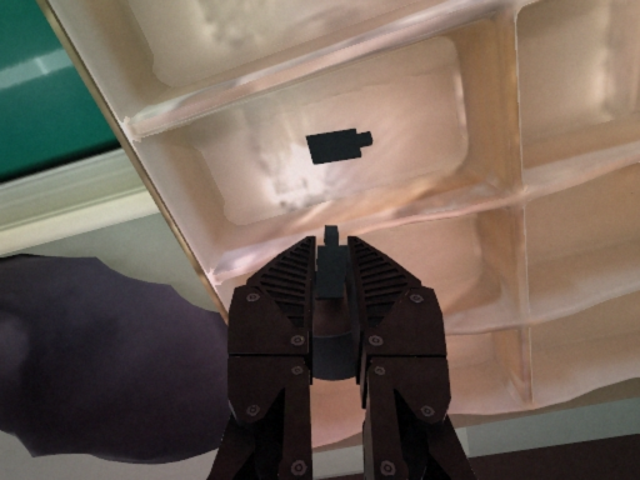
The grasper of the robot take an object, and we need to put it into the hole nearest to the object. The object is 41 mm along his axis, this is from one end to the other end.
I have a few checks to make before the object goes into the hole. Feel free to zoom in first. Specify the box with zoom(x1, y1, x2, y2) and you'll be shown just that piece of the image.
zoom(270, 210, 400, 340)
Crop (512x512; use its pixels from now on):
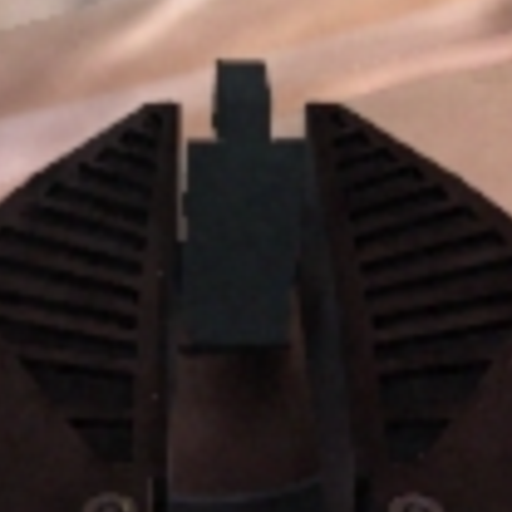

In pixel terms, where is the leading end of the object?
(235, 345)

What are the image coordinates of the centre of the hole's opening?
(234, 348)

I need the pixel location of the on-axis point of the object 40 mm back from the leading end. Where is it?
(247, 76)

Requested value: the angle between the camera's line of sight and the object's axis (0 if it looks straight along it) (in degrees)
50°

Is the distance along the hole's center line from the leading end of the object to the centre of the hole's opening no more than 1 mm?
yes

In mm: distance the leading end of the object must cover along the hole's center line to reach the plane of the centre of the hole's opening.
0.3 mm

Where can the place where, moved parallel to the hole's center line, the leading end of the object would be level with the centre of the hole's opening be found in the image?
(235, 347)

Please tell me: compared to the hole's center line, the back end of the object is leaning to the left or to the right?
right

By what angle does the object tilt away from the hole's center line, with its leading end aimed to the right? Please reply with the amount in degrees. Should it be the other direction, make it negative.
-10

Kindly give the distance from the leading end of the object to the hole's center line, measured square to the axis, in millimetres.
0.2 mm
